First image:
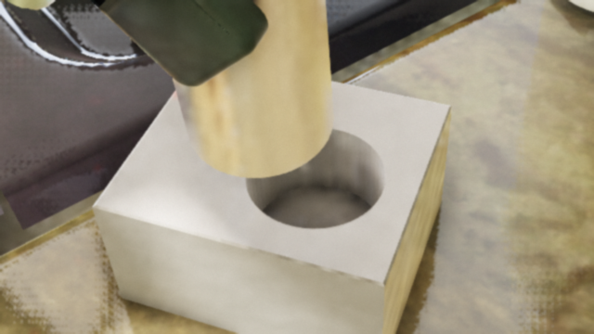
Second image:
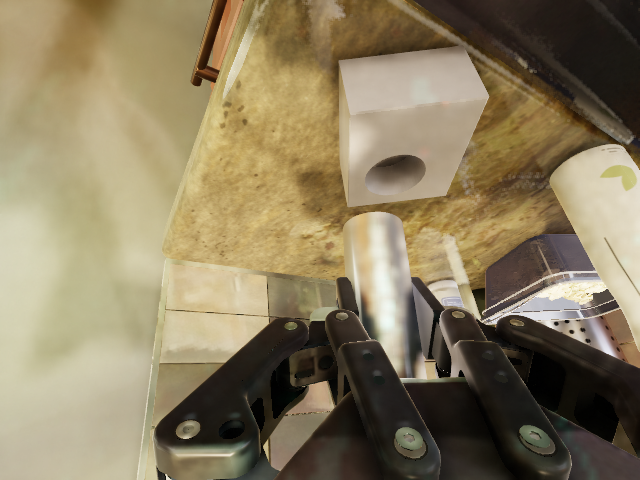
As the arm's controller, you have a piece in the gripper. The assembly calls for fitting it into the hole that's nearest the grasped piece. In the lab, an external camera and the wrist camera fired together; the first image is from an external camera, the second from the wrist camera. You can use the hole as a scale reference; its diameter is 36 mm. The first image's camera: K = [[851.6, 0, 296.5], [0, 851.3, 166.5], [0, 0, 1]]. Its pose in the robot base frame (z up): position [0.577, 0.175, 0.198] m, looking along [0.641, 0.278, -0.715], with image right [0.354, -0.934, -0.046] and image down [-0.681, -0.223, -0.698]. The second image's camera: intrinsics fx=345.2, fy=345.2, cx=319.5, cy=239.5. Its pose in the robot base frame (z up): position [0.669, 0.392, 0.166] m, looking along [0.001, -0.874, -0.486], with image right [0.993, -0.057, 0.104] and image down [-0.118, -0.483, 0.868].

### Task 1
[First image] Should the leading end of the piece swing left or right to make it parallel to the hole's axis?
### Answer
Left
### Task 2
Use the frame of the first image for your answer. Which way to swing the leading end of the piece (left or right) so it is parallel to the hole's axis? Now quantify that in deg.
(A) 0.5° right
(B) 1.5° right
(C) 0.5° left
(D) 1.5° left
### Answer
D
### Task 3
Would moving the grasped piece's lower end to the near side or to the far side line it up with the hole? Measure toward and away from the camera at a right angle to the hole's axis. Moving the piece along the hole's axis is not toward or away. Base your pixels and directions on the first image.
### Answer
Far side
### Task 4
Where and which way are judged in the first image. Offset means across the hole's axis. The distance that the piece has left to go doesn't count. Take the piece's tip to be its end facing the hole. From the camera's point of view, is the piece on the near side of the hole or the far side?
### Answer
The near side.
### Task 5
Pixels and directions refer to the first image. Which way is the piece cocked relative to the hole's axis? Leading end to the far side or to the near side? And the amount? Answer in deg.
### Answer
Far side, 4.8°
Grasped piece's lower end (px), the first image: [260, 122]
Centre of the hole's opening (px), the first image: [315, 175]
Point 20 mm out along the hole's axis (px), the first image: [312, 117]
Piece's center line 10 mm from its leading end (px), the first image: [255, 89]
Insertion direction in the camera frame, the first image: [0.05, 0.70, 0.72]
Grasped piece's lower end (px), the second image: [372, 227]
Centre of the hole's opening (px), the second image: [394, 176]
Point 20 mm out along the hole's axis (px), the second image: [402, 204]
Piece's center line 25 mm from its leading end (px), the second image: [376, 271]
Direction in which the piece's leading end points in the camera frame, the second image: [-0.02, -0.88, 0.48]
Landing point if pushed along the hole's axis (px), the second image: [361, 176]
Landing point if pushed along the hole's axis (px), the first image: [271, 227]
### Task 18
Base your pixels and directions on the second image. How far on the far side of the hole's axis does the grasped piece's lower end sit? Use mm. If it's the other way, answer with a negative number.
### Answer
-9
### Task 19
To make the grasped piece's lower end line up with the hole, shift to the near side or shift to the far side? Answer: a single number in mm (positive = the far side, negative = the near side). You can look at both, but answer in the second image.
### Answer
9
